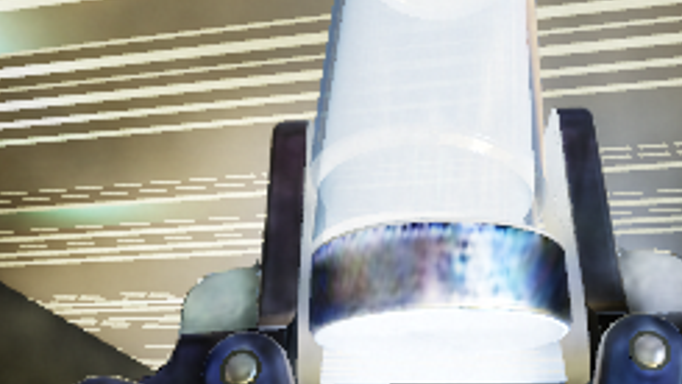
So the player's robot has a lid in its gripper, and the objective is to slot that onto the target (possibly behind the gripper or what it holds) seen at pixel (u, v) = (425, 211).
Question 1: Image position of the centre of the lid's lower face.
[437, 261]

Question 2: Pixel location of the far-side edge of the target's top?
[424, 264]

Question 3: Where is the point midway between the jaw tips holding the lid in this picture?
[431, 134]

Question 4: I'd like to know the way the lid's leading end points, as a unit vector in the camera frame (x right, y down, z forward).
[-0.03, -0.94, 0.33]

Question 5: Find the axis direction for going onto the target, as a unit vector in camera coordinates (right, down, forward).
[0.04, -0.87, 0.49]

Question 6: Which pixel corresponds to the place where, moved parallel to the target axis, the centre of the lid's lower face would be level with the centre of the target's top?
[438, 219]

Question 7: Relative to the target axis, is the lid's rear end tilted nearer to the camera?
no

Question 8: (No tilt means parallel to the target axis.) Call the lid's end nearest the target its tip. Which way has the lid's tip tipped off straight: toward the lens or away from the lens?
Toward the lens, by 9.8°.

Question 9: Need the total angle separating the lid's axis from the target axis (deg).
10.6
